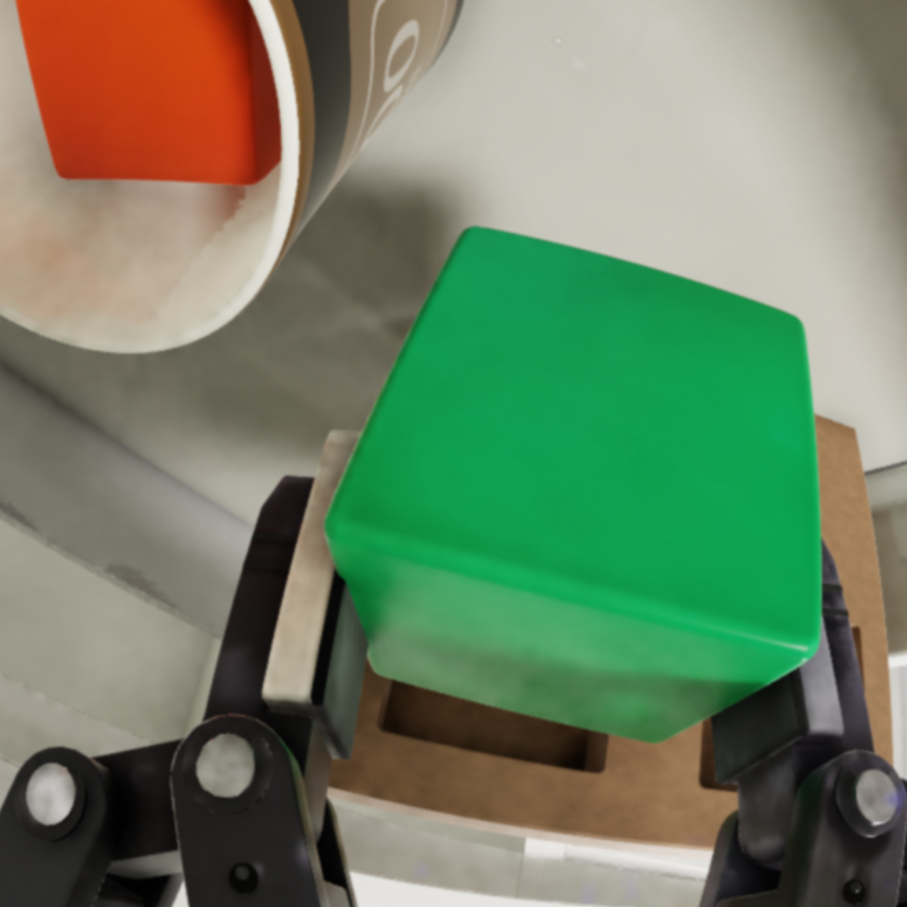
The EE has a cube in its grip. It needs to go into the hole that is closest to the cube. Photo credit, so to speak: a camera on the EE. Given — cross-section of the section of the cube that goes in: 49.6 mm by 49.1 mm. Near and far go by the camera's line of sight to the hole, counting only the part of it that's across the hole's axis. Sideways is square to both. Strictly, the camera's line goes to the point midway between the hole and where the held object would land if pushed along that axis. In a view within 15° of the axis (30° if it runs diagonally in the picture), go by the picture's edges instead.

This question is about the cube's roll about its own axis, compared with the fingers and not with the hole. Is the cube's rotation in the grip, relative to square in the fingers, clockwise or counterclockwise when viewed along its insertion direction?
Clockwise

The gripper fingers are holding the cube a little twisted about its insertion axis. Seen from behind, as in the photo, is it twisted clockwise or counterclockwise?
Clockwise

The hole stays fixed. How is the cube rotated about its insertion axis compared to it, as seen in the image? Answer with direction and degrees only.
clockwise 3 degrees

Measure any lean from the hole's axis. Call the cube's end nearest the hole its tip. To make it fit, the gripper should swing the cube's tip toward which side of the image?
Left

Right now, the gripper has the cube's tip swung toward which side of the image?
Right

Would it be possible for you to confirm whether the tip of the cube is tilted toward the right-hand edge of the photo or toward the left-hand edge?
It is tilted toward the right-hand edge.

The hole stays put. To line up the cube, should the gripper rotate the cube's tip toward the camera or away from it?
Rotate the tip 3° toward the camera.

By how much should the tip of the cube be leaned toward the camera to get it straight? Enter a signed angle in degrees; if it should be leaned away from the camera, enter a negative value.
3°

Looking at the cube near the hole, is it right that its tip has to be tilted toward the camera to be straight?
Yes
